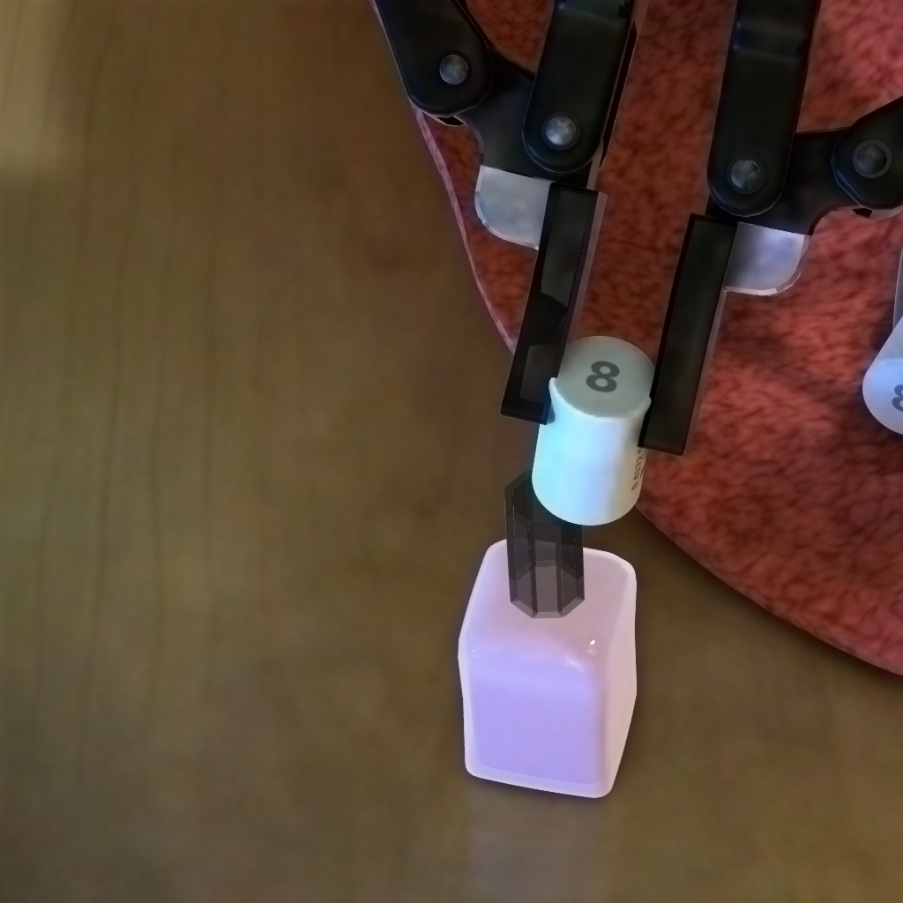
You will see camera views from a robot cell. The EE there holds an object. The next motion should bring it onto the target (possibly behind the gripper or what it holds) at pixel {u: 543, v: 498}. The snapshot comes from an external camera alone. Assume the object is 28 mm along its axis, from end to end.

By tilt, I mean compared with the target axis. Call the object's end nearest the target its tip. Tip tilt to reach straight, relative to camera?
5° toward the camera.

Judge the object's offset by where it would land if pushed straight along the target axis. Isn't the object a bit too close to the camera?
Yes

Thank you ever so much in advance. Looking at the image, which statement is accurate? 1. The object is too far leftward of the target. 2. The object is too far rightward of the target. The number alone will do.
2

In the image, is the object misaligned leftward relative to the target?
No

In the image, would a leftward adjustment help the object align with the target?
Yes

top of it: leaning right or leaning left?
right

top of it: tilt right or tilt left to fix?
left
